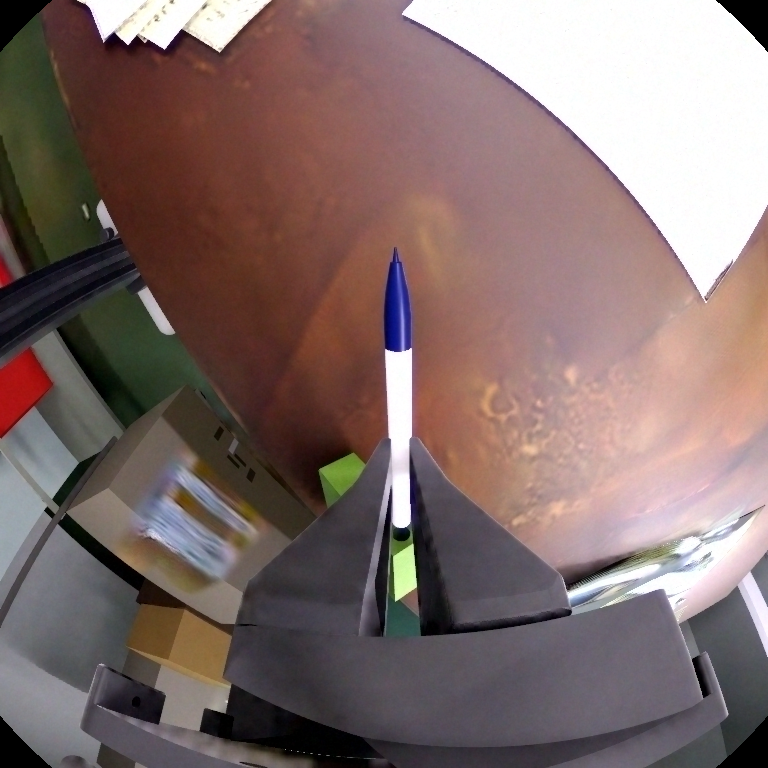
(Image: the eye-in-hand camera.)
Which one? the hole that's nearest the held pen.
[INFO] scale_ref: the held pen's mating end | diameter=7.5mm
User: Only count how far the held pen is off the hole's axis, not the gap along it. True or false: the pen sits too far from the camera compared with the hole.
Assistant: False
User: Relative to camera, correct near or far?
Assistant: Far
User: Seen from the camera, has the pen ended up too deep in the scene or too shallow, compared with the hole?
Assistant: Too shallow
